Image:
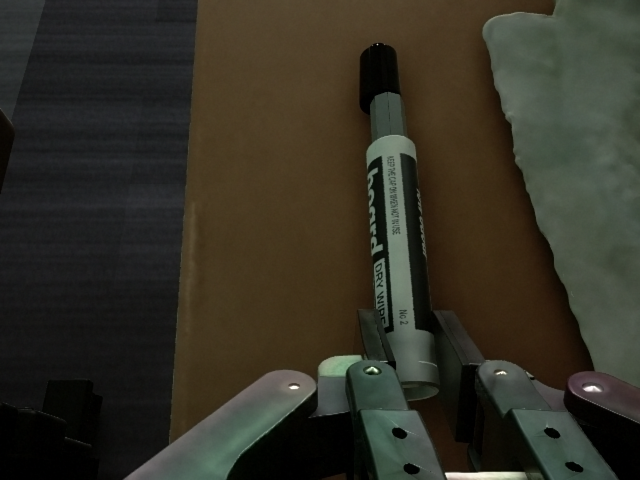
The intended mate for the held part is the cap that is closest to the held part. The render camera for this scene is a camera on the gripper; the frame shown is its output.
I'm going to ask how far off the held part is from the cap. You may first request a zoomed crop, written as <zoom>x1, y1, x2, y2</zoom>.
<zoom>320, 60, 460, 200</zoom>
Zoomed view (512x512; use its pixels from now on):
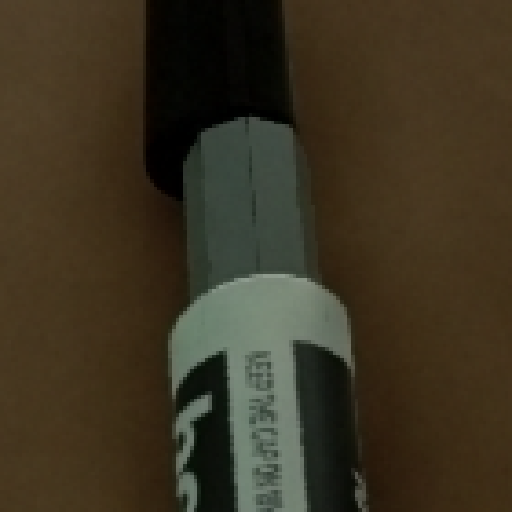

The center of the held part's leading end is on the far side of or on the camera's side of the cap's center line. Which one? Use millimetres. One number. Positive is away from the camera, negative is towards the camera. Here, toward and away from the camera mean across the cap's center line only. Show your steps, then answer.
Leading end at (244, 161), cap at (221, 156)
Gap along the axis ≈ 4.2 mm
Pushed straight in, it lands at (243, 132)
Its miss has a component of 22.3 px towards the camera
Scale that way ≈ 6.0 px/mm
Offset = 22.3 / 6.0 = 3.7 mm
So: -3.7

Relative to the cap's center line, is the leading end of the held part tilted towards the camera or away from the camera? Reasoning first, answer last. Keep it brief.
If it were straight, the held part would be seen about 50° from end-on
It's seen about 45° from end-on
Its back end leans 50 - 45 = 5° towards the camera, so its leading end points away from the camera
So: Away
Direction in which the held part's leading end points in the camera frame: [0.01, -0.85, 0.53]
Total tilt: 5°
